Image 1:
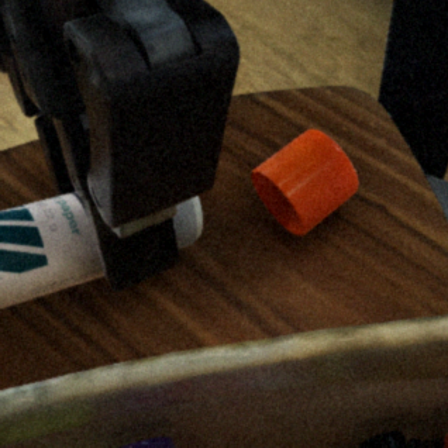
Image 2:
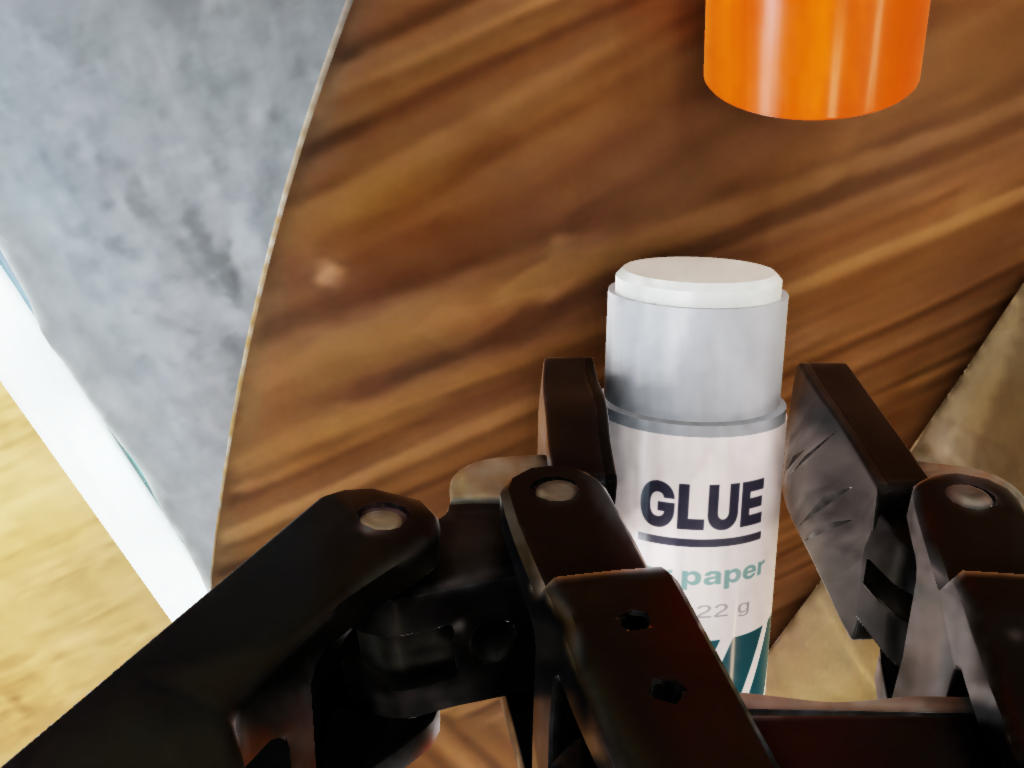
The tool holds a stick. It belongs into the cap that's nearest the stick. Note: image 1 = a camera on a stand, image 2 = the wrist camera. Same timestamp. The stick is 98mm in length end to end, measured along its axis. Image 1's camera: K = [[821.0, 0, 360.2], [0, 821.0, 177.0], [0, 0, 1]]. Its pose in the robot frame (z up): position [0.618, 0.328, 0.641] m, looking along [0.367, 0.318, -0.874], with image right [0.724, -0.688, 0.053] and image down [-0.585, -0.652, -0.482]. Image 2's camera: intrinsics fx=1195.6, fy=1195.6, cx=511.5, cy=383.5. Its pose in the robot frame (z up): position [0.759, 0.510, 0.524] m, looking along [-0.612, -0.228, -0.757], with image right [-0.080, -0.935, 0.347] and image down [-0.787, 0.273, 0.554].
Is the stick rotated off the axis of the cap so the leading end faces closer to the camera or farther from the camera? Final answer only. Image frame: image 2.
Farther

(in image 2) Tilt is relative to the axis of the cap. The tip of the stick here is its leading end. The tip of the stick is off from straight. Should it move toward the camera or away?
toward

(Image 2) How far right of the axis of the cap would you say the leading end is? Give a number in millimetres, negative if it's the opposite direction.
-13

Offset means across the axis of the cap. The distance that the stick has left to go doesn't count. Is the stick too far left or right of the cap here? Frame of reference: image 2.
left

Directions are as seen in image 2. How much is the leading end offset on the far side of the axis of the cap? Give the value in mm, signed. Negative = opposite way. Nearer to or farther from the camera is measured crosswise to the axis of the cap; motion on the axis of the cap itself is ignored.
-11

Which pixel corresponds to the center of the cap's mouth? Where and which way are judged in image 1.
[277, 203]

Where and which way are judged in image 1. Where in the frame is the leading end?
[188, 205]

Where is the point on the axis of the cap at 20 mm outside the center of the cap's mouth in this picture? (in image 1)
[230, 240]

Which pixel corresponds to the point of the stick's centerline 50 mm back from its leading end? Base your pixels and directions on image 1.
[31, 251]

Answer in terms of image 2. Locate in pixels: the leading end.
[698, 267]

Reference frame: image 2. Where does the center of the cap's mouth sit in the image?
[810, 74]

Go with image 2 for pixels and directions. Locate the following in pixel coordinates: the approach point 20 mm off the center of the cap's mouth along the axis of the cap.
[800, 209]

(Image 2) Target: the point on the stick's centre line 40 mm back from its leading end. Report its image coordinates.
[683, 541]

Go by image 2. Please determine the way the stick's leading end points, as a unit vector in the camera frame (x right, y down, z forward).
[0.01, -0.96, -0.27]

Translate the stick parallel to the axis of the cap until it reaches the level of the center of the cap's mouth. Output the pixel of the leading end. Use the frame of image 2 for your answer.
[701, 112]

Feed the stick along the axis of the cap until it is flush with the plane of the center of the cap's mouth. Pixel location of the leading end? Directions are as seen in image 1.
[243, 165]

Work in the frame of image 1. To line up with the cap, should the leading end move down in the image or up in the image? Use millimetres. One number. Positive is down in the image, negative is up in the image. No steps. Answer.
17
